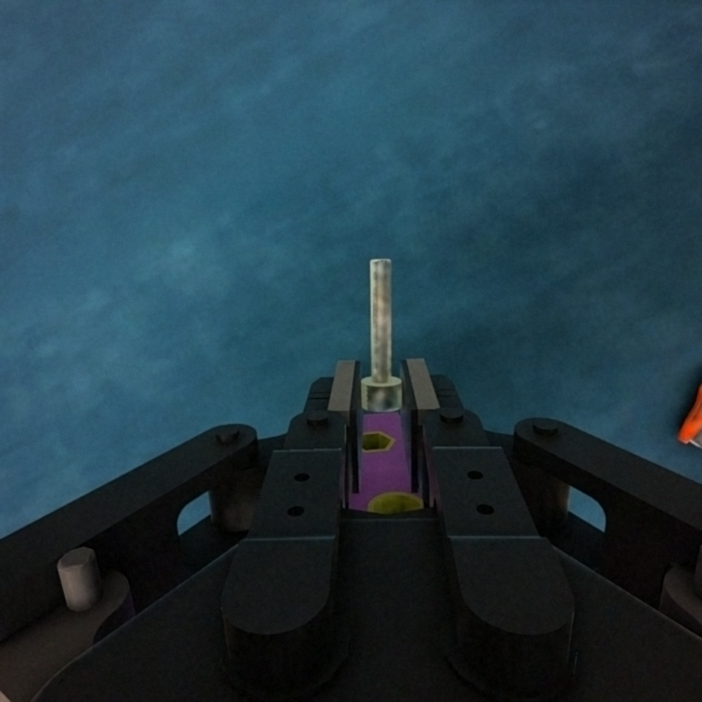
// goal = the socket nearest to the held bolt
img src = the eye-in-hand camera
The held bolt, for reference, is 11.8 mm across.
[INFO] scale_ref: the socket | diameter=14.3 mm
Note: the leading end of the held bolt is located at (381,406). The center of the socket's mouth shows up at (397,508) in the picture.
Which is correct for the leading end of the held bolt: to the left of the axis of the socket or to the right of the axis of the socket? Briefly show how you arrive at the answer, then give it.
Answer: Leading end at (381,406), socket at (397,508)
Gap along the axis ≈ 30.8 mm
Pushed straight in, it lands at (382,498)
Its miss has a component of 15.4 px to the left
Scale that way ≈ 3.33 px/mm
Offset = 15.4 / 3.33 = 4.6 mm
=> Left
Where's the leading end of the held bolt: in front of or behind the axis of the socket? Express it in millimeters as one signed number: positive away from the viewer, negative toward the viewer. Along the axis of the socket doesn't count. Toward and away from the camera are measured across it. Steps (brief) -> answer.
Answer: Leading end at (381,406), socket at (397,508)
Gap along the axis ≈ 30.8 mm
Pushed straight in, it lands at (382,498)
Its miss has a component of 9.8 px away from the viewer
Scale that way ≈ 1.92 px/mm
Offset = 9.8 / 1.92 = 5.1 mm
=> 5.1
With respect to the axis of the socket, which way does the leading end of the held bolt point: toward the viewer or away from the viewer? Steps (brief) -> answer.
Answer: If it were straight, the held bolt would be seen about 66° from end-on
It's seen about 72° from end-on
Its back end leans 72 - 66 = 6° away from the viewer, so its leading end points toward the viewer
=> Toward
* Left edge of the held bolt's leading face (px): (361,406)
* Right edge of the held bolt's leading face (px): (402,406)
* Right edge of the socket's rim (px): (421,509)
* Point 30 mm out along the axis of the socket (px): (397,416)
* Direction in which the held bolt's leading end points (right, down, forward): [0.02, 0.98, 0.20]
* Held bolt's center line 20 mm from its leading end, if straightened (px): (381,339)
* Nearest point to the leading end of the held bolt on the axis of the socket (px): (397,413)
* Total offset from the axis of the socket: 6.9 mm
